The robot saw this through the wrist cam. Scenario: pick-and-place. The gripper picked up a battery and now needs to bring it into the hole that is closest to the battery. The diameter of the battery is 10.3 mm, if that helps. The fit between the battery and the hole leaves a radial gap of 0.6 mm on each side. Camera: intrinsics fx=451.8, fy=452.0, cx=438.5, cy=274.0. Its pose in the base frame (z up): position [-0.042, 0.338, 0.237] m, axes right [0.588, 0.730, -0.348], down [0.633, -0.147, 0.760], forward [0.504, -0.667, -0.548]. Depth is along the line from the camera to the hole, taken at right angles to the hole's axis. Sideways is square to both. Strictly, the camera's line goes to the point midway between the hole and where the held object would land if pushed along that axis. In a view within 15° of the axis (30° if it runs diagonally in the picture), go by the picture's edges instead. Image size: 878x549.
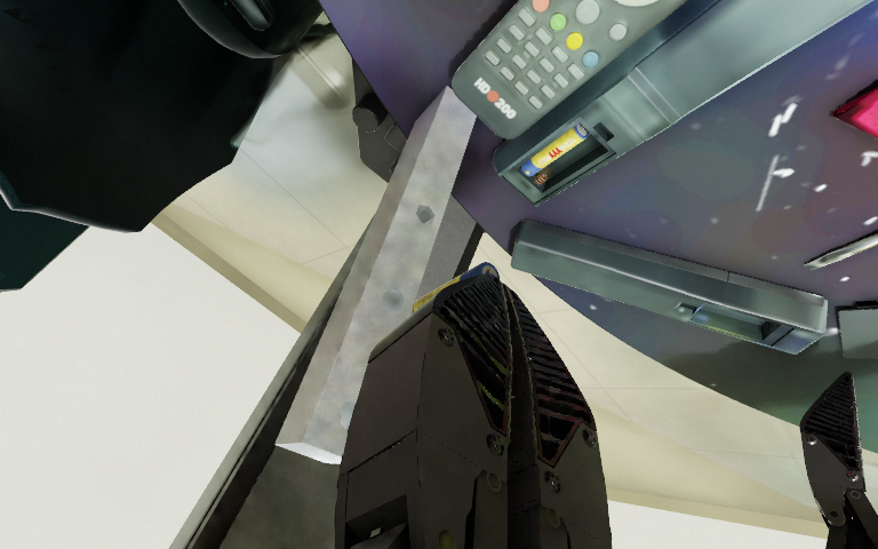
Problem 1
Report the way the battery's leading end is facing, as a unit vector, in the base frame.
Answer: [0.24, -0.97, 0.08]
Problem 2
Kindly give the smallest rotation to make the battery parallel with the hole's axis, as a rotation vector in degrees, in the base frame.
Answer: [4, 1, 1]
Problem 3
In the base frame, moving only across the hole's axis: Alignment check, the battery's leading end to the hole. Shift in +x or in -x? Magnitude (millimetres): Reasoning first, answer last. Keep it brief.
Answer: Move down in the image ≈ -9.0 mm, along [0.82, 0.23, 0.53]
Move away from the camera ≈ -2.5 mm, along [0.51, 0.14, -0.85]
x: -9.0 × 0.82 + -2.5 × 0.51 = -8.7 mm
Final answer: -x, 8.7 mm
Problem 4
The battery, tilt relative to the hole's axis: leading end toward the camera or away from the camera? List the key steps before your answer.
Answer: If it were straight, the battery would be seen about 35° from end-on
It's seen about 40° from end-on
Its tail end leans 40 - 35 = 5° away from the camera, so its leading end points toward the camera
Final answer: Toward
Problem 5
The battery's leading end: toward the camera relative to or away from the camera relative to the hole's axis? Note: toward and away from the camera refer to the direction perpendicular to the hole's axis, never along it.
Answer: Away
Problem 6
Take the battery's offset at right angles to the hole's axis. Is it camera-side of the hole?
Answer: No.
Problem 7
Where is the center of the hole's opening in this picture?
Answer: [394, 301]
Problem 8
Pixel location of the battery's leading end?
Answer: [421, 310]
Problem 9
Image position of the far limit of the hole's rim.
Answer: [403, 296]
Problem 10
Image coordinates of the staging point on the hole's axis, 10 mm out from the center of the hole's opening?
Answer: [405, 295]
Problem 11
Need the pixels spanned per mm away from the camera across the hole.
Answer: 1.9
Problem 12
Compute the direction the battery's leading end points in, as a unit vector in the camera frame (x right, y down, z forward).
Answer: [-0.59, 0.36, 0.72]
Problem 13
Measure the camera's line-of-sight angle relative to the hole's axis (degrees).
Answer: 32°
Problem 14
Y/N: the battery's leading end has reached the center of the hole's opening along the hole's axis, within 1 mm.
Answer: No
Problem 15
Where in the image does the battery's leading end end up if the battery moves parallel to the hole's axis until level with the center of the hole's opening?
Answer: [407, 317]
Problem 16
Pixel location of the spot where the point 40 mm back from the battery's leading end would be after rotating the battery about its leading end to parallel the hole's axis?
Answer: [479, 283]
